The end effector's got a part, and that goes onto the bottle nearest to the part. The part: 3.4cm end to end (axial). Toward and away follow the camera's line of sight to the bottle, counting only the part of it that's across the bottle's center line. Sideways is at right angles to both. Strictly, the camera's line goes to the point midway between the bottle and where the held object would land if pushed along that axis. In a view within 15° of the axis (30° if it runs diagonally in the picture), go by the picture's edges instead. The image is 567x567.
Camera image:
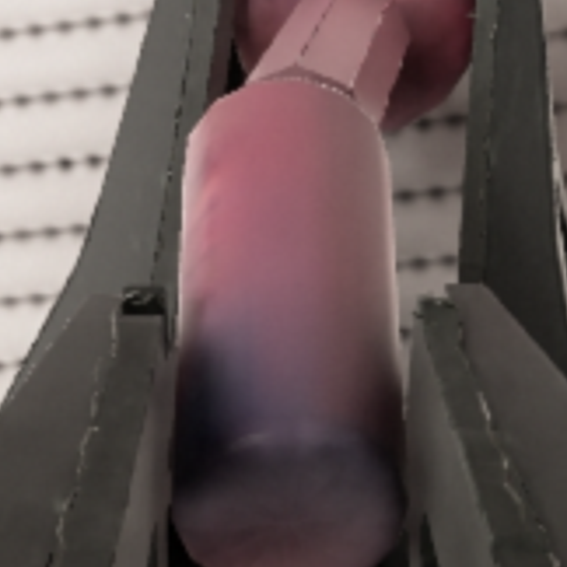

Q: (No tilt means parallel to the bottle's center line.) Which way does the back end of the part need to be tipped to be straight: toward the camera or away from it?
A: The back end needs to be tipped toward the camera.
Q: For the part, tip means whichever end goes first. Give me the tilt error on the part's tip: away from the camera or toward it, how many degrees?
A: Toward the camera, 13°
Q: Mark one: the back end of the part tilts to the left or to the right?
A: right
